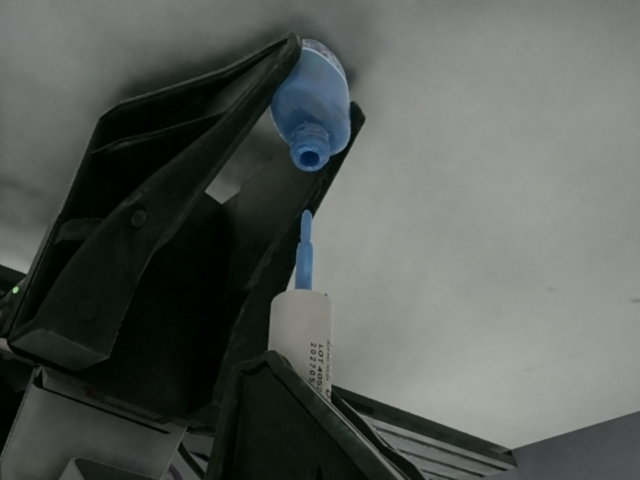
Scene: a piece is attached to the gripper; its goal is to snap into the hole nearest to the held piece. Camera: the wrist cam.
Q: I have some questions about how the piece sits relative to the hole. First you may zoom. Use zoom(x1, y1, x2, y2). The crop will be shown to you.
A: zoom(200, 100, 400, 300)
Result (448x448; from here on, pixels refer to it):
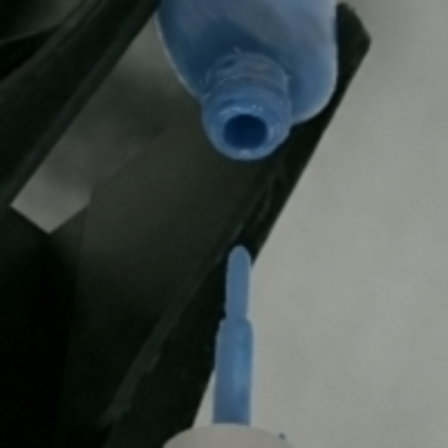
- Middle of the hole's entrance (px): (245, 132)
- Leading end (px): (240, 249)
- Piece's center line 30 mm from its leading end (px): (230, 431)
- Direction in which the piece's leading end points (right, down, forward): [0.02, -0.77, 0.63]
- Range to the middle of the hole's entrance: 17.2 cm
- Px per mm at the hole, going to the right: 7.1
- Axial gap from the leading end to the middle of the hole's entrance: 16 mm
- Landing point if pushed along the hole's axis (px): (242, 168)

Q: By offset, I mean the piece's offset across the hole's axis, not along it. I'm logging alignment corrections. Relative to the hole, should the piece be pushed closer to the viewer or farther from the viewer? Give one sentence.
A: It should be pushed closer to the viewer.

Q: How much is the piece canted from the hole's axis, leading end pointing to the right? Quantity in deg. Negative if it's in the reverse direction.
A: +1
